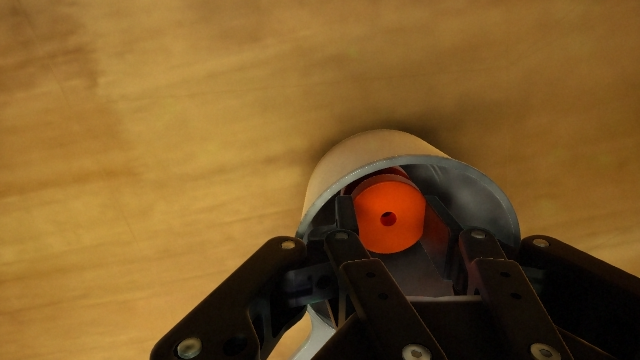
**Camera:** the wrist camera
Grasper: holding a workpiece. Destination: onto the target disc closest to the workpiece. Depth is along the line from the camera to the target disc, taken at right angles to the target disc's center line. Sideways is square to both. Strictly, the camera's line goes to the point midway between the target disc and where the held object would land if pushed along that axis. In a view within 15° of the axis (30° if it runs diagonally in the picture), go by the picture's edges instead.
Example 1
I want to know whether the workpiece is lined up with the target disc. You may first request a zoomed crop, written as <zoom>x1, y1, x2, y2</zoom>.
<zoom>320, 130, 460, 270</zoom>
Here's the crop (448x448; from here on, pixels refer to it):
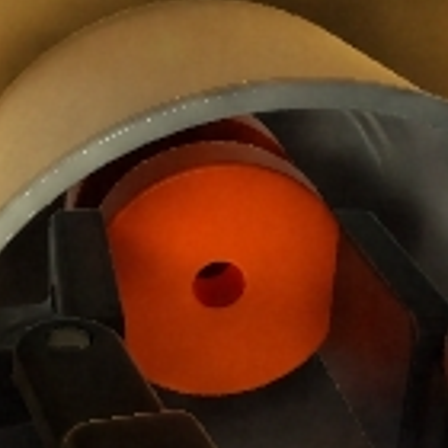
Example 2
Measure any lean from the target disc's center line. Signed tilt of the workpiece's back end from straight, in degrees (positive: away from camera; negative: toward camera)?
-3°
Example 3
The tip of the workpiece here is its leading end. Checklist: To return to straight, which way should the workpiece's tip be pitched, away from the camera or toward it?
The tip should be pitched 3° toward the camera.
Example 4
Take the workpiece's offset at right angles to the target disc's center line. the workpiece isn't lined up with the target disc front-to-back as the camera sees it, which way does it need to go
forward, toward the camera
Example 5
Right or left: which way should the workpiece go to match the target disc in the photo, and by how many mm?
Left, 0.9 mm
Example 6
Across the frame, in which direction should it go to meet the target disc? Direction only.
left
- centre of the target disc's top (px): [190, 229]
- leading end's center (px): [207, 255]
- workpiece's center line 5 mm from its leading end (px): [213, 269]
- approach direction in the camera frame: [-0.03, -0.39, 0.92]
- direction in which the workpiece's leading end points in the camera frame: [0.00, -0.35, 0.94]
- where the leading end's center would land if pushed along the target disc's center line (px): [200, 238]
